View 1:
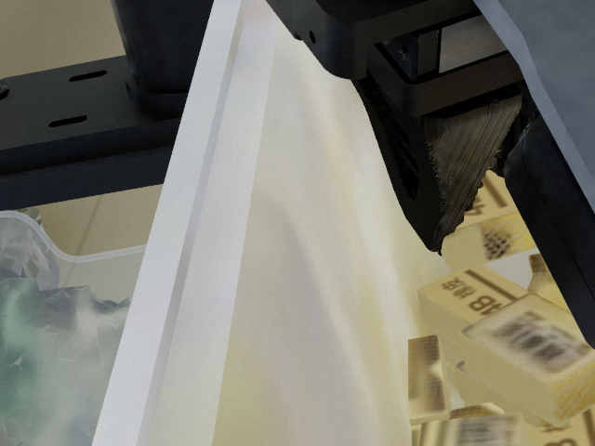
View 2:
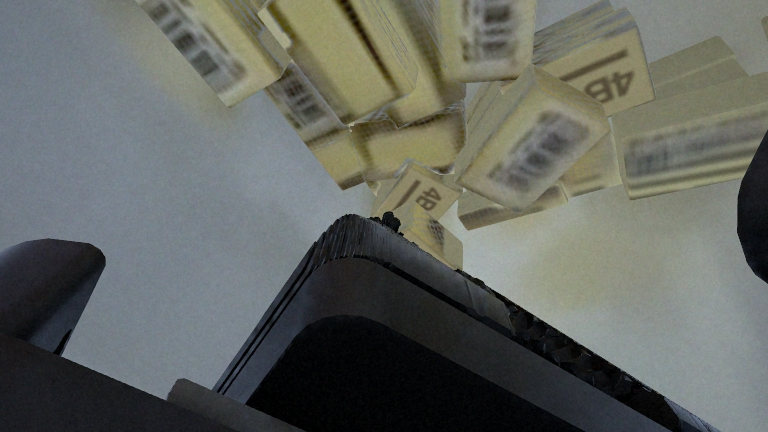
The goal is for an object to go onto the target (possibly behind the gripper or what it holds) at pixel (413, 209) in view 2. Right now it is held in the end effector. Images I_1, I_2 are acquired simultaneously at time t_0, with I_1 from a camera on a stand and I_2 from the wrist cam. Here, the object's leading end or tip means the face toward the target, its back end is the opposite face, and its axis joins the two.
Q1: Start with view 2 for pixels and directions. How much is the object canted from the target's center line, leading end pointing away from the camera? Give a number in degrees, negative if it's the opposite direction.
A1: 0
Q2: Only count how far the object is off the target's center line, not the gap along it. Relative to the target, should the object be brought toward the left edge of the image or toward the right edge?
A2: It should be brought toward the right edge.
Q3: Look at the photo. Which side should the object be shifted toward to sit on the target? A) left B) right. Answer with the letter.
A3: B
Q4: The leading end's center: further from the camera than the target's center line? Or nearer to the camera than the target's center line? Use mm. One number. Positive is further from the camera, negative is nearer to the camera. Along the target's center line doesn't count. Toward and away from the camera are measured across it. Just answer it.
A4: -0.1
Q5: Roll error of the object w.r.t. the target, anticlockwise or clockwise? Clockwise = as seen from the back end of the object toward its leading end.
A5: Clockwise
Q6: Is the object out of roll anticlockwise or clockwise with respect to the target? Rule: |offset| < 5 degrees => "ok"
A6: Clockwise
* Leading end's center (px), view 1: (475, 230)
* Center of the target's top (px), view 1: (477, 293)
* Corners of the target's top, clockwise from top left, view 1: (414, 289), (475, 257), (544, 298), (480, 332)
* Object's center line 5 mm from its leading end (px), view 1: (471, 212)
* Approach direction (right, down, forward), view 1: [0.22, 0.85, 0.47]
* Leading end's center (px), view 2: (395, 245)
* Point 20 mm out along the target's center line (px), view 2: (406, 259)
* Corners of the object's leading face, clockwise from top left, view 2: (330, 247), (412, 196), (464, 242), (381, 284)
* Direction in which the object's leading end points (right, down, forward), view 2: [0.13, -0.70, 0.71]
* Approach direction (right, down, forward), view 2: [0.14, -0.70, 0.70]
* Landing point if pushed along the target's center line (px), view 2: (401, 207)
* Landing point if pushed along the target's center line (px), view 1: (486, 285)
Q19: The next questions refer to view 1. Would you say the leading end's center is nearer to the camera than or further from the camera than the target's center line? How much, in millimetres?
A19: Further, 2.9 mm
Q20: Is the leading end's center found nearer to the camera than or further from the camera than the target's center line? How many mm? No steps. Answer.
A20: Further, 2.9 mm
